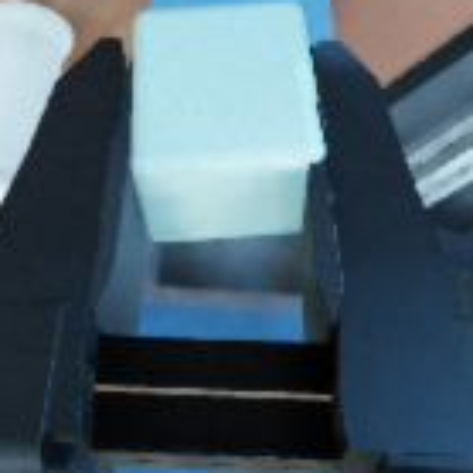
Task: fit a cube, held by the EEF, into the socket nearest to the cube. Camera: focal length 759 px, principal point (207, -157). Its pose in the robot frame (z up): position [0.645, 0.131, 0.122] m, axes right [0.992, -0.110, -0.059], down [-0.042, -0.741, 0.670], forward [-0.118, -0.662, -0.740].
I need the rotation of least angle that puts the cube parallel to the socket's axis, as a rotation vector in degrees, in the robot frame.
[-1, 0, -1]
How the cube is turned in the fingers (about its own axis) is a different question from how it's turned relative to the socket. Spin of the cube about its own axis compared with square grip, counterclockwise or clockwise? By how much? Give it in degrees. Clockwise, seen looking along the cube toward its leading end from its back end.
5 deg counterclockwise
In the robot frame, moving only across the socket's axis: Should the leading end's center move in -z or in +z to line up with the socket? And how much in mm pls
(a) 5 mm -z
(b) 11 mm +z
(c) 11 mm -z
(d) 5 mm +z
a
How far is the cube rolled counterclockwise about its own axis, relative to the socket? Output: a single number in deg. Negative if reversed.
7
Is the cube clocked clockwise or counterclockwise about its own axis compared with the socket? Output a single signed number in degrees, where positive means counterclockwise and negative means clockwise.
7
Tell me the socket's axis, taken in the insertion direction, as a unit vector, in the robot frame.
[-0.08, -1.00, 0.00]
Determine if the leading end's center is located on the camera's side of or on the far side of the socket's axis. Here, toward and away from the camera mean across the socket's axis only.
camera's side
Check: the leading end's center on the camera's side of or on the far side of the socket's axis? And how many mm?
5 mm to the camera's side
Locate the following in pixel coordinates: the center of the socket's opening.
(232, 207)
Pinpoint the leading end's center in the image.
(227, 157)
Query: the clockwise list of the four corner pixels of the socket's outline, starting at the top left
(165, 131), (306, 138), (311, 296), (147, 285)
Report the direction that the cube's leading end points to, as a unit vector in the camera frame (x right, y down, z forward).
[0.04, 0.73, 0.68]
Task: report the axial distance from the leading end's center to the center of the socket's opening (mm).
30
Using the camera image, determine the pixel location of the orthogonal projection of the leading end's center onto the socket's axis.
(230, 130)
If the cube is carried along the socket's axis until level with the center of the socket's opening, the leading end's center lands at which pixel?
(229, 232)
